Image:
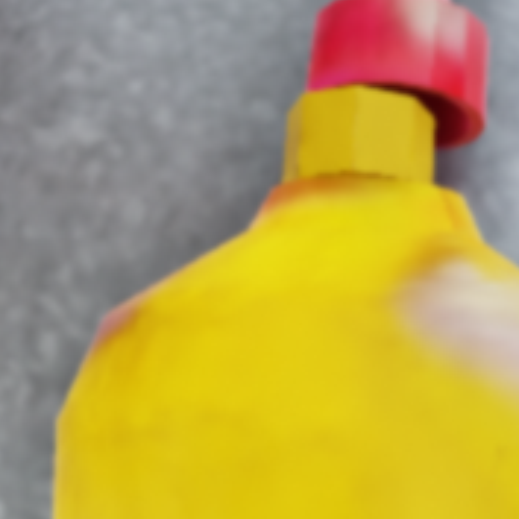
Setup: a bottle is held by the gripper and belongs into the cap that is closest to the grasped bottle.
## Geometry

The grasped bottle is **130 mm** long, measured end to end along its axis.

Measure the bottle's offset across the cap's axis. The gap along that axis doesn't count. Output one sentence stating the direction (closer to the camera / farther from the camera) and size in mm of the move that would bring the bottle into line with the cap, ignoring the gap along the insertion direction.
Move it 3 mm farther from the camera.

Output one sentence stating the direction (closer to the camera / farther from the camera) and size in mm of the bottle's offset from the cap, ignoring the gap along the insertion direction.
The bottle is 3 mm closer to the camera.

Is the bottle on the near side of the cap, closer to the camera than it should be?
Yes

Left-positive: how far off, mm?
4 mm

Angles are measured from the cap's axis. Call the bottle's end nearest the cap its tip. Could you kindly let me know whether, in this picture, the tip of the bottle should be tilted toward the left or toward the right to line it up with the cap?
The tip should be tilted toward the right.

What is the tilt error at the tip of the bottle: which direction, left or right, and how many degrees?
Left, 3°

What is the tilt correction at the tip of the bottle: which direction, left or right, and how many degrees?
Right, 3°
